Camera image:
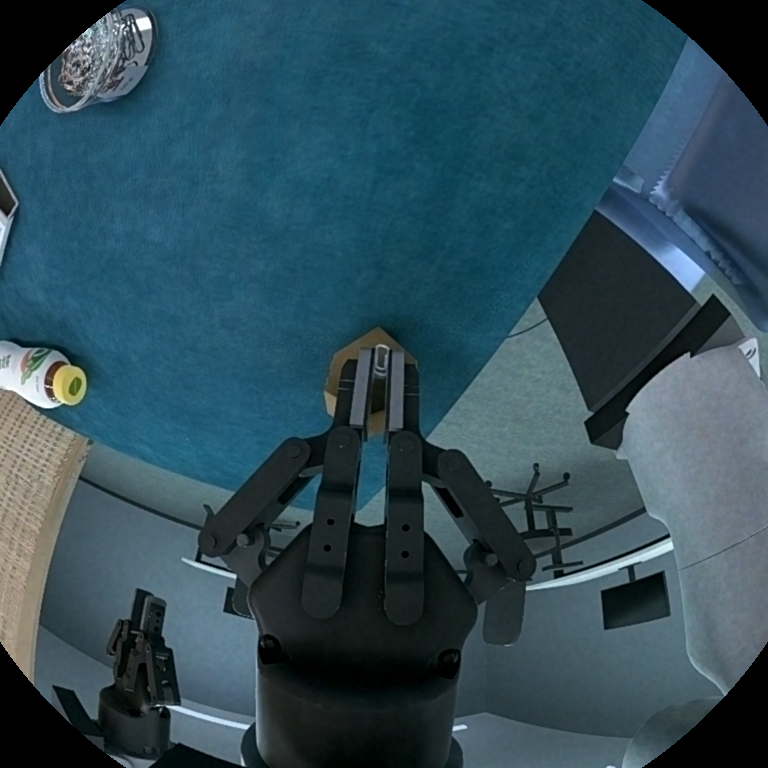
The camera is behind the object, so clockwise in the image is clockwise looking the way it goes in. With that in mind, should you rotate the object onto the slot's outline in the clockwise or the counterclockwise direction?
Rotate it in the counterclockwise direction.
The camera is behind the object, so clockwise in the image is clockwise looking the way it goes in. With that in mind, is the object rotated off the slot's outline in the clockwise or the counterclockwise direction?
It's rotated off in the clockwise direction.
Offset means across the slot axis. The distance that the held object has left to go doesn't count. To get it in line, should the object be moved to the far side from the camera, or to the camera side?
To the far side from the camera, 5 mm.
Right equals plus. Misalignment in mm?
4 mm
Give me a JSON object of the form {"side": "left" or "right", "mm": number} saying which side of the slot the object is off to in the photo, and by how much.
{"side": "right", "mm": 4}
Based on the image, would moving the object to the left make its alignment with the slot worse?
No
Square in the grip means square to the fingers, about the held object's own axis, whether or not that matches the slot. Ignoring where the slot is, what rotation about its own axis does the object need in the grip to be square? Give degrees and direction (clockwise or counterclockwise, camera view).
11° counterclockwise
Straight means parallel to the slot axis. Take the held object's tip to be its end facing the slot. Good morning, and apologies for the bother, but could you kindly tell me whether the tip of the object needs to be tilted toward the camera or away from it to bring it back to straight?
Toward
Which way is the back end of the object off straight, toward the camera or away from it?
Toward the camera, by 16°.
